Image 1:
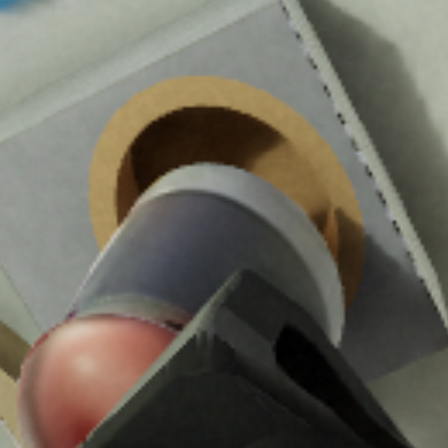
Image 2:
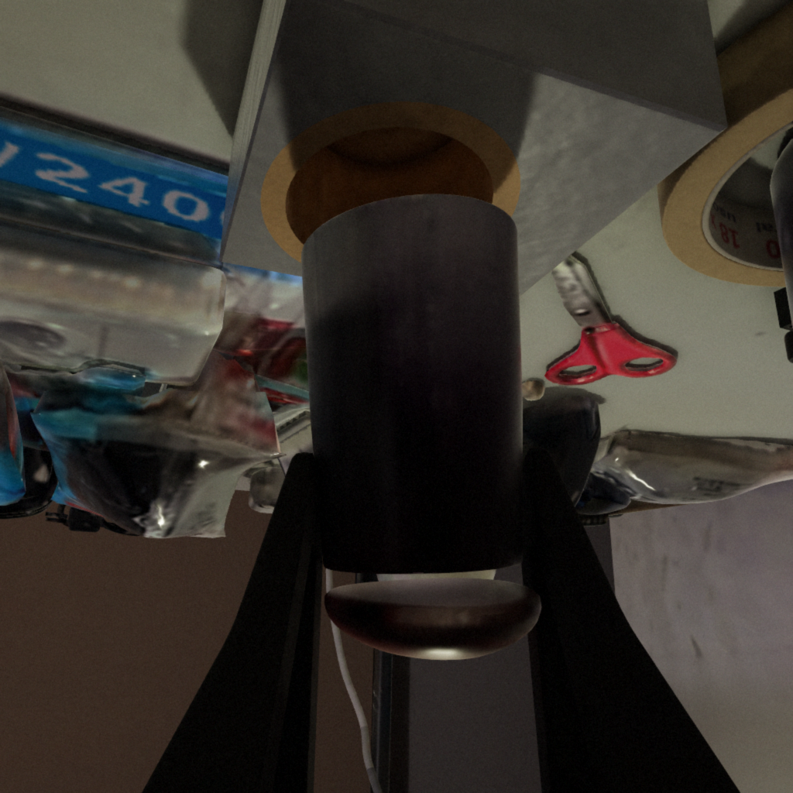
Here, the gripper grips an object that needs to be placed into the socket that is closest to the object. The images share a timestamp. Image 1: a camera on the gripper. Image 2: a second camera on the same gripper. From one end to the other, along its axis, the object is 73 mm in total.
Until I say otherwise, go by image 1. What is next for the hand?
Swing the object's back end 9 degrees right and 3 degrees away from the camera, pivoting on its leading end. Move the object 0.0022 m left and 0.0067 m towards the camera. Then slide it straight in.
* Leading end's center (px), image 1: (233, 285)
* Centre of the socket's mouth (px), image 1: (227, 225)
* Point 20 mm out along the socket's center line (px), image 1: (223, 266)
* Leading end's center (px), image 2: (406, 251)
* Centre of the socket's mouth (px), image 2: (387, 210)
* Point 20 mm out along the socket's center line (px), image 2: (385, 298)
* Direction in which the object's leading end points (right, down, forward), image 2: [-0.04, -0.99, 0.16]
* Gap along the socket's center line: 0.0129 m
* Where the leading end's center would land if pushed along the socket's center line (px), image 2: (406, 194)
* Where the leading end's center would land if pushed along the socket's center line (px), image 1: (235, 257)

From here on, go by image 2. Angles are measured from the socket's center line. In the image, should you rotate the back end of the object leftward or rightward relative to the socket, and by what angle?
Leftward, 3°

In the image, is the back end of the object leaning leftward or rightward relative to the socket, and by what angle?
Rightward, 3°

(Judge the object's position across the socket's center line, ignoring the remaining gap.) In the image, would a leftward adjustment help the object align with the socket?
Yes

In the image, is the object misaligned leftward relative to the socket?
No
